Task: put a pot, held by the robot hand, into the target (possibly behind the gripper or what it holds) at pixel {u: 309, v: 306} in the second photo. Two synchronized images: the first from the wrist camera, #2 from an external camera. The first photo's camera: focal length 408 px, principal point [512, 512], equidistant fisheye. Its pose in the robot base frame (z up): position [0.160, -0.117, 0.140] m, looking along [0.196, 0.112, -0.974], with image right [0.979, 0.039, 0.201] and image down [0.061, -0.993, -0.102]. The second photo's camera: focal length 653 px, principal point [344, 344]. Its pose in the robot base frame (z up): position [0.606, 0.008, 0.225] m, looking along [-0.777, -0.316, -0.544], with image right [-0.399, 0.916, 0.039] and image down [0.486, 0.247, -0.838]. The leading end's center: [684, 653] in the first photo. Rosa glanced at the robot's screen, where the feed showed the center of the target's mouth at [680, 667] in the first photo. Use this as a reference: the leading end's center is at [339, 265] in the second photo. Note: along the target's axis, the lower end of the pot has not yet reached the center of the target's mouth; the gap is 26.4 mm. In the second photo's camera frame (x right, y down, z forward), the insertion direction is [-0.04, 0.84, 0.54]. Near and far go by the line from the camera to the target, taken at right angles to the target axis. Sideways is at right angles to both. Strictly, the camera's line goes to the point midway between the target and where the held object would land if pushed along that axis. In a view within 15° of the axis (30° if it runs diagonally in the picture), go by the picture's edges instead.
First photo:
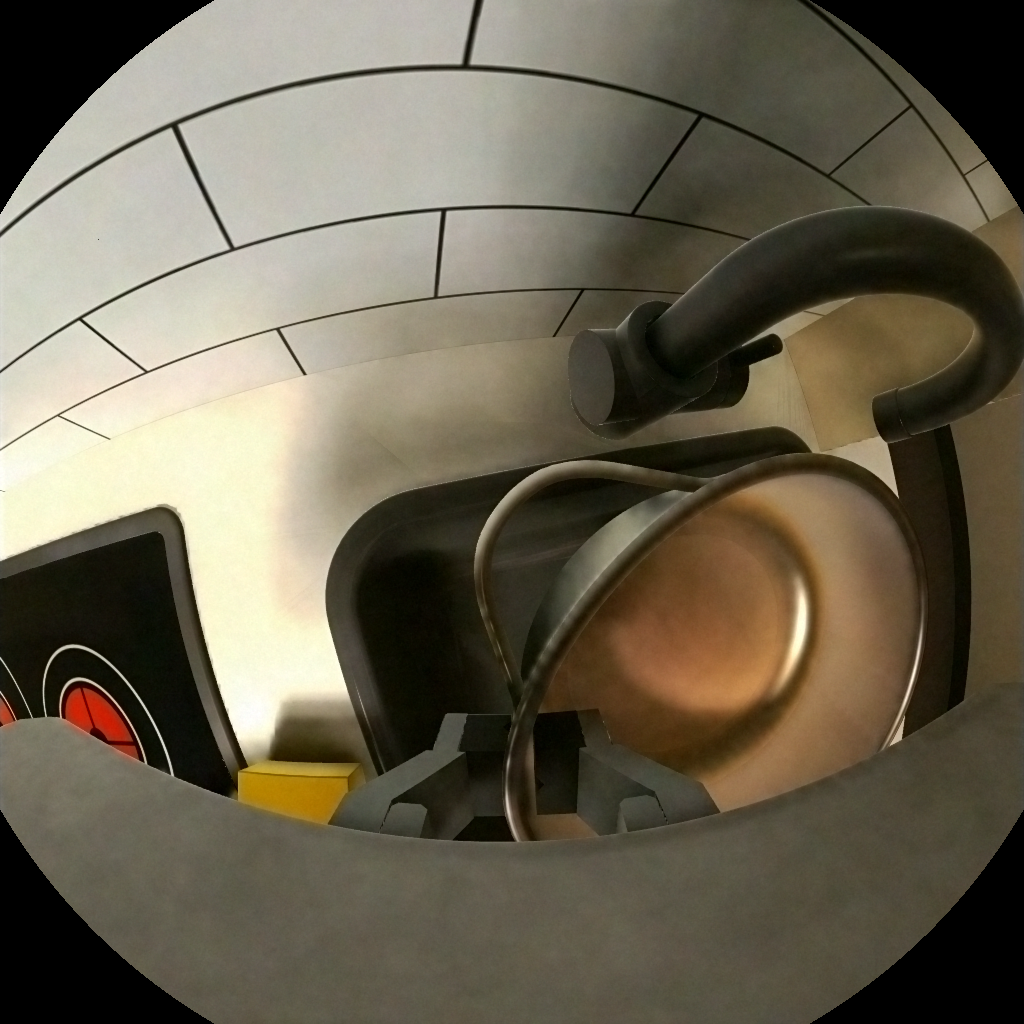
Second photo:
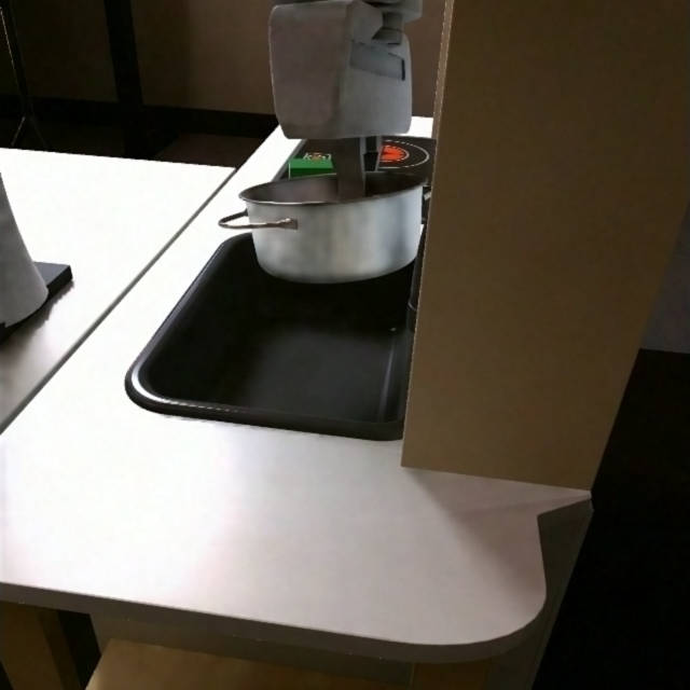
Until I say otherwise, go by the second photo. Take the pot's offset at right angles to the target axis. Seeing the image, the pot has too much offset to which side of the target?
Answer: The right
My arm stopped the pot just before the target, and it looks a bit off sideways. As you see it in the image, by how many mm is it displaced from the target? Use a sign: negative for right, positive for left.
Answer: -19.7 mm
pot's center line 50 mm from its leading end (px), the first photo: [775, 732]
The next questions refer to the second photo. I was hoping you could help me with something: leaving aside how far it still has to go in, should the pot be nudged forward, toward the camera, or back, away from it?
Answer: forward
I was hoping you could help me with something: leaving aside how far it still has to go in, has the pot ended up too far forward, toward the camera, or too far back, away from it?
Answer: back
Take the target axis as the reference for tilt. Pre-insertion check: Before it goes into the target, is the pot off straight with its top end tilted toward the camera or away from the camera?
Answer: Its top end is tilted 11° away from the camera.
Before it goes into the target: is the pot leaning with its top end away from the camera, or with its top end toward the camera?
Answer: away
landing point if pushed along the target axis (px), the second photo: [338, 299]
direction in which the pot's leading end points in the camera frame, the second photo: [0.08, 0.92, 0.37]
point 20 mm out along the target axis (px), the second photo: [309, 280]
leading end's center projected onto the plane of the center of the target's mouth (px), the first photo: [644, 639]
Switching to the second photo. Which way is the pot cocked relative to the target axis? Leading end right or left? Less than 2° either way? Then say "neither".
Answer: right
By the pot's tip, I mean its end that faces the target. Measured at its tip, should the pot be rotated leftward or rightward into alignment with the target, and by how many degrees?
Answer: Leftward, 6°
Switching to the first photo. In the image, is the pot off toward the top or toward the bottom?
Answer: Top
